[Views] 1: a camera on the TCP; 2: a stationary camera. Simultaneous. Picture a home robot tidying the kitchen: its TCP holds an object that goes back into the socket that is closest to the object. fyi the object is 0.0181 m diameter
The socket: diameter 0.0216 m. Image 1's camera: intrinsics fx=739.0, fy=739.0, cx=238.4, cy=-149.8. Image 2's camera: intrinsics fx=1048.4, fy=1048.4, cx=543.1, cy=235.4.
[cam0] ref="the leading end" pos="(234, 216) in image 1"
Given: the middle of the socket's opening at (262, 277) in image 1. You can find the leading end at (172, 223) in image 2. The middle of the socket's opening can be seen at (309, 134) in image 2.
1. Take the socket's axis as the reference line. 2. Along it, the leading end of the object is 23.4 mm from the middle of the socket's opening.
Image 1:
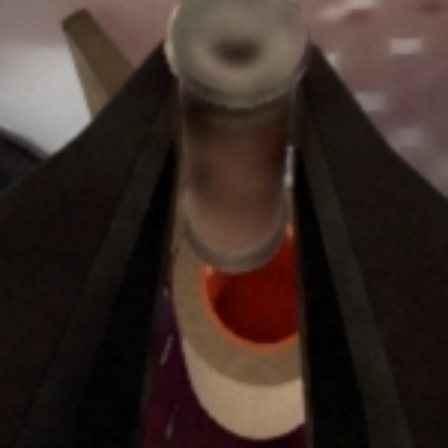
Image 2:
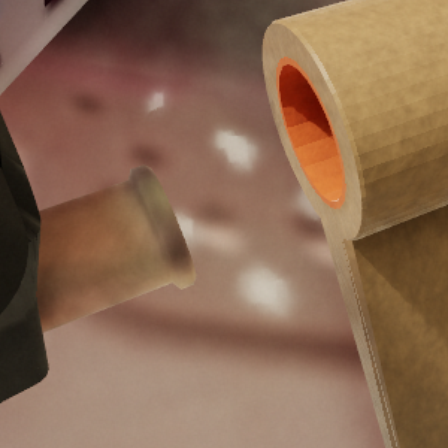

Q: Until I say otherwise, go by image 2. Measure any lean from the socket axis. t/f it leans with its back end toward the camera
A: false
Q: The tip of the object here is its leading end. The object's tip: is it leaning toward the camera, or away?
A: toward
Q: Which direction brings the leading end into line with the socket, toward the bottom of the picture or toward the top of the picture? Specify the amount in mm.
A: 5.8 mm up
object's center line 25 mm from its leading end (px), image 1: (236, 143)
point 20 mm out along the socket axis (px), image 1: (265, 240)
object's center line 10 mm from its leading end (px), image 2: (101, 249)
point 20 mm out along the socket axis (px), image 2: (180, 177)
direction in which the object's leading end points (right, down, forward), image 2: [0.85, -0.37, 0.38]
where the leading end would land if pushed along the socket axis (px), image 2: (324, 170)
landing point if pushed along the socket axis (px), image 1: (235, 261)
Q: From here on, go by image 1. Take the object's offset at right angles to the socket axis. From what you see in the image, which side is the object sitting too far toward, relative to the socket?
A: The left
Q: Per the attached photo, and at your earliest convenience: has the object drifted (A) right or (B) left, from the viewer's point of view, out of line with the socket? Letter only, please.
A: B
